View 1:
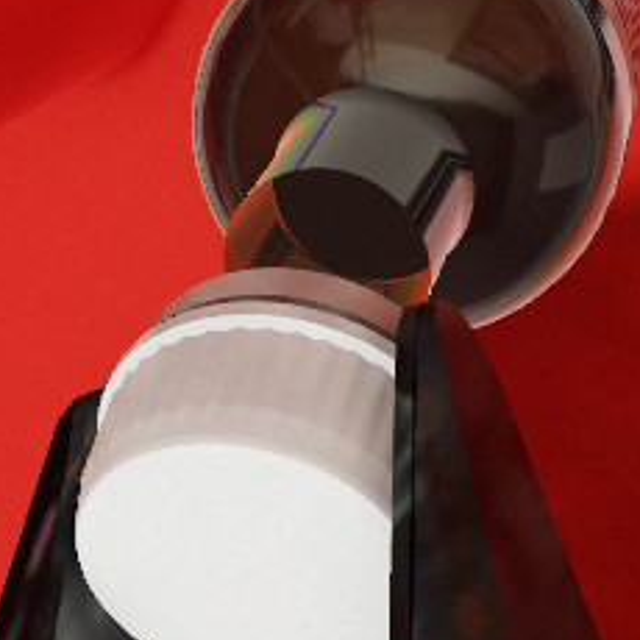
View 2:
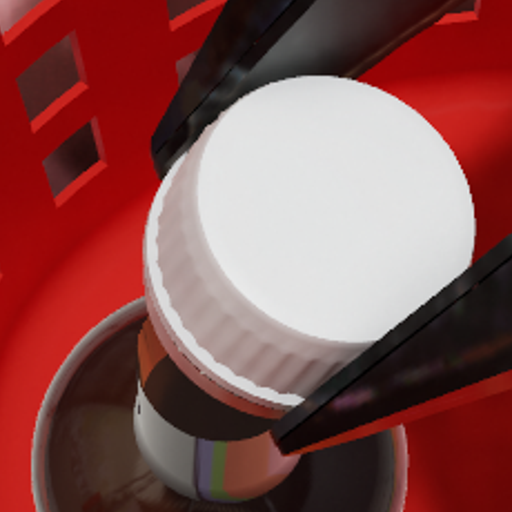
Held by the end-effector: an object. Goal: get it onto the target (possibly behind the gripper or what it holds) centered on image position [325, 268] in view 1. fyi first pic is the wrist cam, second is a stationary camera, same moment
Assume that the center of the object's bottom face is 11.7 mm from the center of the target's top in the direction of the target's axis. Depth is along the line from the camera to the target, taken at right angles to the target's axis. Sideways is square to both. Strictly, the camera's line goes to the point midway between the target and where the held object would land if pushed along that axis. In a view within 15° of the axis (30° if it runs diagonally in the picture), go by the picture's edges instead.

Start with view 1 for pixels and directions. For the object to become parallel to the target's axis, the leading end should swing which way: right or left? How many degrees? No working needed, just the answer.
7 deg right
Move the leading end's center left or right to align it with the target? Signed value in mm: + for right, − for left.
-2.6
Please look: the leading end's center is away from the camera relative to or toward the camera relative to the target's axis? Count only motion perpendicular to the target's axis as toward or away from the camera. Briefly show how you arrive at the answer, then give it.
View 1: leading end at (301, 399), target at (325, 268)
View 2: leading end at (277, 290), target at (224, 357)
Let g be the gap along the axis, d the offset away from view 1's camera, and s the offset to the right in view 1
s ≈ 2.6 mm
In view 1 it looks 7.9 mm out along the axis: 0.45 g + 0.89 d - 0.02 s = 7.9
In view 2 it looks 5.2 mm out along the axis: 0.35 g - 0.36 d + 0.87 s = 5.2
Solving: g = 11.6 mm, d = 3.1 mm
Answer: away
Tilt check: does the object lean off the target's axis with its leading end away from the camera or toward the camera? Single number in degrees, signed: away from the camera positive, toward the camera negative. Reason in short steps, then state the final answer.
If it were straight, the object would be seen about 31° from end-on
It's seen about 43° from end-on
Its back end leans 43 - 31 = 12° away from the camera, so its leading end points toward the camera
Answer: -12
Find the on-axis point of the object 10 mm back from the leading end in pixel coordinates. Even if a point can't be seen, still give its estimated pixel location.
(267, 511)
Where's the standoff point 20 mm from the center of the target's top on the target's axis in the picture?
(250, 404)
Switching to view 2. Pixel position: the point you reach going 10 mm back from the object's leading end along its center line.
(316, 236)
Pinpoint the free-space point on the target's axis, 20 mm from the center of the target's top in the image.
(228, 260)
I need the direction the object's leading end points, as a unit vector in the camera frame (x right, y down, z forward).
[-0.24, 0.30, 0.92]
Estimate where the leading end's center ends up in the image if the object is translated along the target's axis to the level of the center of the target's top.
(271, 345)
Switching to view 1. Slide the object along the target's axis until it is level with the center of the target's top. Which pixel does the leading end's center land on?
(341, 321)
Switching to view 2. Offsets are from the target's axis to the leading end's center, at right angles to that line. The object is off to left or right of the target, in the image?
Right
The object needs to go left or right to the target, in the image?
Left
